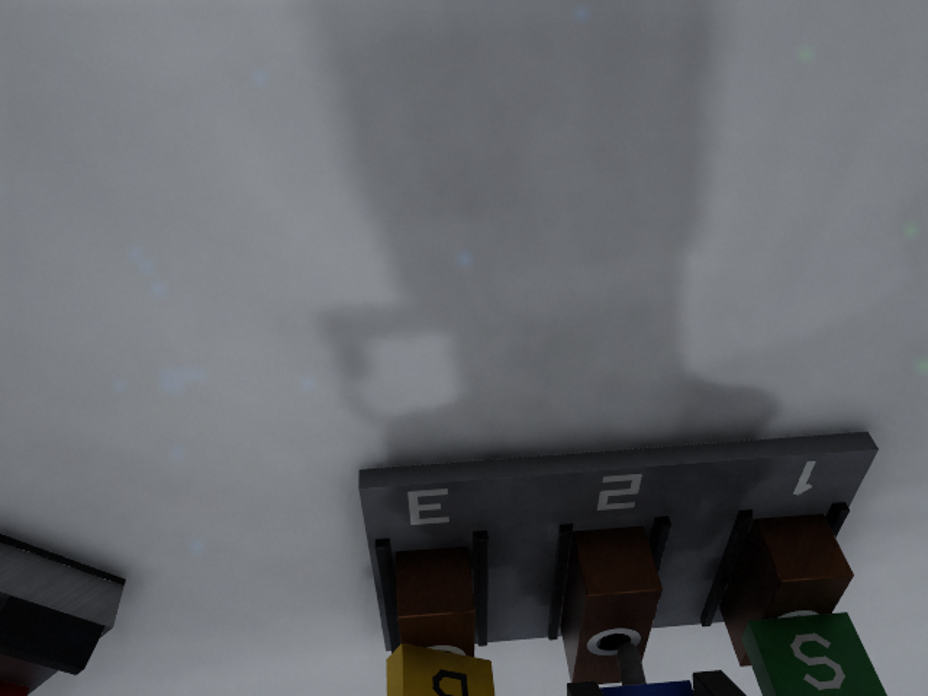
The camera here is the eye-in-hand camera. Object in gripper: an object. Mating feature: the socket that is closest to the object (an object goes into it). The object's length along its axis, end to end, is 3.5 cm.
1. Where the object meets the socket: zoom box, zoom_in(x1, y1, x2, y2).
zoom_in(550, 546, 700, 696)
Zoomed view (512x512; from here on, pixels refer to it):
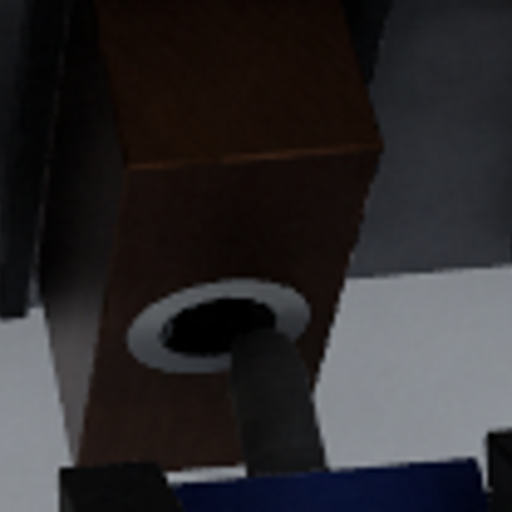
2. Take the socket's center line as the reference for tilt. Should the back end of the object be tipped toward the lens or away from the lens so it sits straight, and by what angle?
Toward the lens, 8°
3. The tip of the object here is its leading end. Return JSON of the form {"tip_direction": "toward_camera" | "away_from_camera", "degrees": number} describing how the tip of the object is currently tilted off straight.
{"tip_direction": "toward_camera", "degrees": 8}
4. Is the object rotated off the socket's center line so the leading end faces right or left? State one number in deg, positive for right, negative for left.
2
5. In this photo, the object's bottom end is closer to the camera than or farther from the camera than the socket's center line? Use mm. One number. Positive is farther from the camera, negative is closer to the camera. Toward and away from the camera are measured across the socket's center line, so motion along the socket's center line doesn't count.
1.8
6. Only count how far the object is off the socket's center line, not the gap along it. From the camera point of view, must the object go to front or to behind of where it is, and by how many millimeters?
To front, 1.8 mm
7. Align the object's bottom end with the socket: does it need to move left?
Yes
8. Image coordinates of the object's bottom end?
[259, 338]
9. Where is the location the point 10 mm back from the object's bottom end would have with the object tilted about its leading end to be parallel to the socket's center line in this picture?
[291, 469]
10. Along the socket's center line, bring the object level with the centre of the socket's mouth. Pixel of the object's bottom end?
[257, 330]
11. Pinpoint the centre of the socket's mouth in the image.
[218, 327]
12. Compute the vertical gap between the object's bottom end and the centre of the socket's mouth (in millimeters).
0.6 mm
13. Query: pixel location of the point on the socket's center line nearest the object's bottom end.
[220, 335]
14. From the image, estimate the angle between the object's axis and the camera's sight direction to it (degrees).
72 deg
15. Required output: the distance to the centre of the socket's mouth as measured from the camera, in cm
22.1 cm
